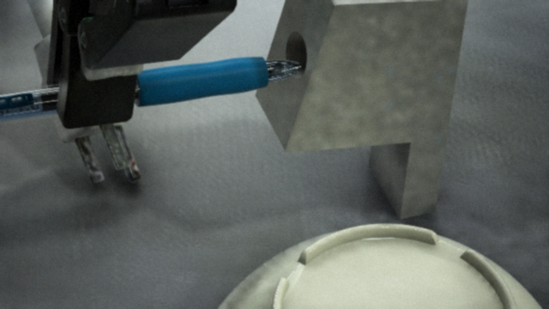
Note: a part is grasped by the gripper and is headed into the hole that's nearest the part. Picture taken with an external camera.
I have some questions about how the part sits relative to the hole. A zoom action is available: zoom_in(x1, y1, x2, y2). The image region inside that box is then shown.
zoom_in(170, 0, 330, 160)
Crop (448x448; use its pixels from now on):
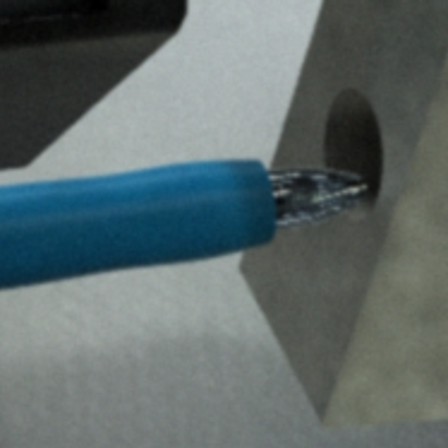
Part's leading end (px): (361,188)
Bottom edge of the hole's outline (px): (357,220)
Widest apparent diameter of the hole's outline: 131 px
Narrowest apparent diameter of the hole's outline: 58 px
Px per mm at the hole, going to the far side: 3.9
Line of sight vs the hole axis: 64°
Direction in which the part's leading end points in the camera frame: [0.93, -0.14, 0.35]
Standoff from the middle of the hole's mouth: 1.5 mm
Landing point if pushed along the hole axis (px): (373,187)
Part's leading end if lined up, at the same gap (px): (341,155)

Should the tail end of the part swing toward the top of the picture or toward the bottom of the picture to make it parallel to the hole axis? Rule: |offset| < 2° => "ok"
Up

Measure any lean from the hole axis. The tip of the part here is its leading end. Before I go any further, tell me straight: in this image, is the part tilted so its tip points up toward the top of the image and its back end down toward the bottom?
Yes

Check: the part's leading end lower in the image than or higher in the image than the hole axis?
Lower

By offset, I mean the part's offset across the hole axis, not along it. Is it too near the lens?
Yes

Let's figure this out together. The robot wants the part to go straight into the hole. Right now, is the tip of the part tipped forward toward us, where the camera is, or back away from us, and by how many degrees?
Forward toward us, 5 degrees.
